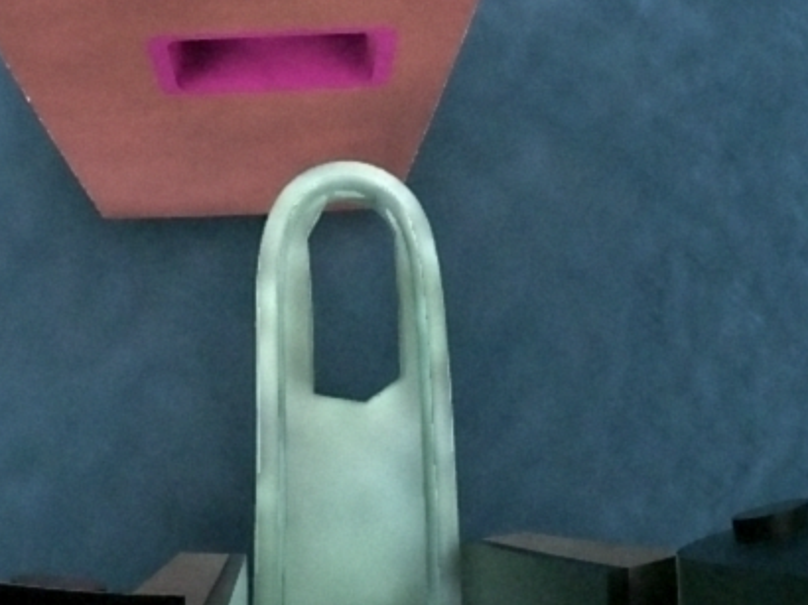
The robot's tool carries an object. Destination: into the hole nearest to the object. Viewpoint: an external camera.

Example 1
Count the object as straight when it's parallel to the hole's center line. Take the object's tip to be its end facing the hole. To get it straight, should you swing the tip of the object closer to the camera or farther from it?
closer
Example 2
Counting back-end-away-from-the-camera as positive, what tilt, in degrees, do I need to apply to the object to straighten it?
2 degrees
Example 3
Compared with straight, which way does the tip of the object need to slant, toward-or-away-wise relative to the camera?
Toward the camera
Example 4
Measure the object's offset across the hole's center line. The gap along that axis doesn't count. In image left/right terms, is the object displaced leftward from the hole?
No
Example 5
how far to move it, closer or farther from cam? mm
closer, 9.0 mm
